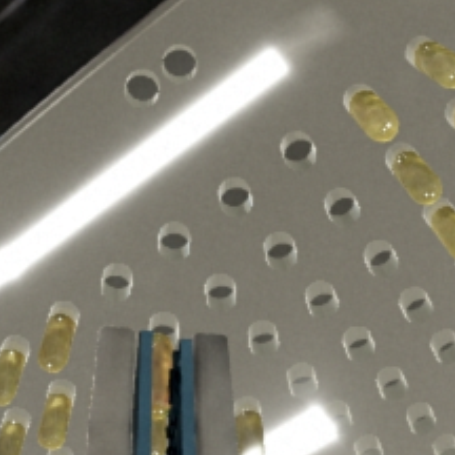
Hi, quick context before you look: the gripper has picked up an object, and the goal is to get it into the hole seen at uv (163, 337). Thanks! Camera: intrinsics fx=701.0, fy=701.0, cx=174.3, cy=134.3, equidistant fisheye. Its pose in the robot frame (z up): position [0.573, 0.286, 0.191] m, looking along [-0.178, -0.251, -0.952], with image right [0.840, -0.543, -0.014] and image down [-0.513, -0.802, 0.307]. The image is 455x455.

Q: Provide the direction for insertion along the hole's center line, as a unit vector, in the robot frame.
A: [0.00, 0.00, -1.00]
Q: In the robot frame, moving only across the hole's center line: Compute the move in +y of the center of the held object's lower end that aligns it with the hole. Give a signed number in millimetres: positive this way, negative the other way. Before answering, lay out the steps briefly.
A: Move right ≈ 1.0 mm, along [0.81, -0.59, 0.00]
Move away from the camera ≈ 5.8 mm, along [-0.59, -0.81, 0.00]
y: 1.0 × -0.59 + 5.8 × -0.81 = -5.3 mm
=> -5.3
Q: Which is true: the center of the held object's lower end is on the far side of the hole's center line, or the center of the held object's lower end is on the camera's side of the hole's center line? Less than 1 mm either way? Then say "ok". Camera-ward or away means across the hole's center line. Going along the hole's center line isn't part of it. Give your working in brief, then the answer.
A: Leading end at (158, 336), hole at (163, 337)
Gap along the axis ≈ 8.4 mm
Pushed straight in, it lands at (159, 314)
Its miss has a component of 22.9 px towards the camera
Scale that way ≈ 3.92 px/mm
Offset = 22.9 / 3.92 = 5.8 mm
=> camera's side
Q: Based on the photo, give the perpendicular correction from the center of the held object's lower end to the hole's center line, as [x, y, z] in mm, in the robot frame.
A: [-2.6, -5.3, 0.0]
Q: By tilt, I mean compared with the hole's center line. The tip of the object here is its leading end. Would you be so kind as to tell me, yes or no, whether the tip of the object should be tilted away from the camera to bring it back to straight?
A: Yes
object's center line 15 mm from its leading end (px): (155, 397)
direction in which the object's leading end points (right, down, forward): [0.02, -0.53, 0.85]
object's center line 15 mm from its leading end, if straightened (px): (155, 383)
